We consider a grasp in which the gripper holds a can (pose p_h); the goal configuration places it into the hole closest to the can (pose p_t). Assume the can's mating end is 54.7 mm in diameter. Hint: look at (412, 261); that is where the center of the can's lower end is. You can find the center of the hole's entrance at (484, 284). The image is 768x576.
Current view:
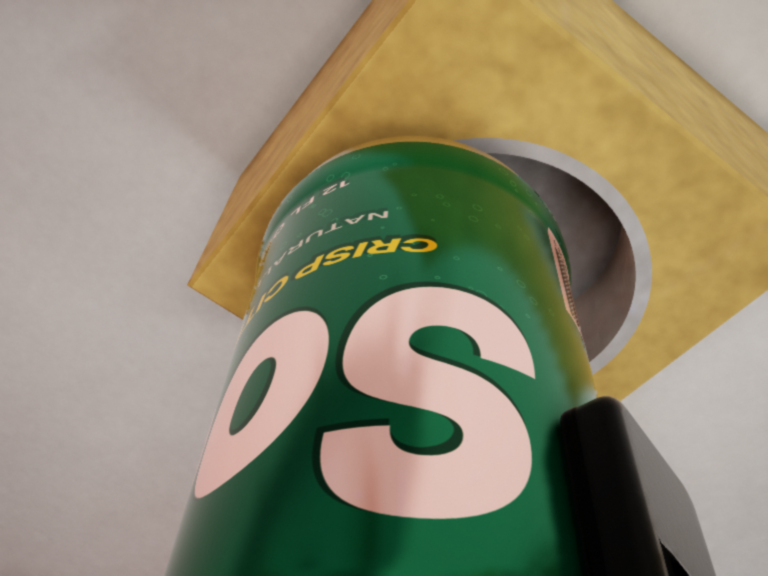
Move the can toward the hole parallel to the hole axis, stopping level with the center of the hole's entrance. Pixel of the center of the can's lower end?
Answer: (414, 249)
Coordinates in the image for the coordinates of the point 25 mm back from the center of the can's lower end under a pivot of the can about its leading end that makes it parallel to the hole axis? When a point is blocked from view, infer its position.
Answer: (400, 349)
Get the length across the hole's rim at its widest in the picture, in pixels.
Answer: 296
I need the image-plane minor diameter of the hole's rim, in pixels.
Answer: 240
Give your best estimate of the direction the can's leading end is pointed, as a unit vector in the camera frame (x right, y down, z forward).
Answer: [0.04, -0.58, 0.81]
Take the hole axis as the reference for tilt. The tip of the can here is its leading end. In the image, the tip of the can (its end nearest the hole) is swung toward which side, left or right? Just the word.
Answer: left
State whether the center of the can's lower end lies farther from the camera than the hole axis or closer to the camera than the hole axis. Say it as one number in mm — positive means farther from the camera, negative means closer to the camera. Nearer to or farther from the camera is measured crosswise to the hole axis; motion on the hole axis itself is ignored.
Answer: -6.6
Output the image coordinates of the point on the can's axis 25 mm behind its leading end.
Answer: (410, 348)
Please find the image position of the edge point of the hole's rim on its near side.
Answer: (499, 153)
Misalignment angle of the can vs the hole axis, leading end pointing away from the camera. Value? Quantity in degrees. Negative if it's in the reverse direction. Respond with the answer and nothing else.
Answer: 1
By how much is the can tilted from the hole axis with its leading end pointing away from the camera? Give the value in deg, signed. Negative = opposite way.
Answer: 1
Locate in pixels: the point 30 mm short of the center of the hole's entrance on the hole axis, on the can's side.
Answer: (481, 391)
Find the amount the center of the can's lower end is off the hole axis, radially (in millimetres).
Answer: 15.1
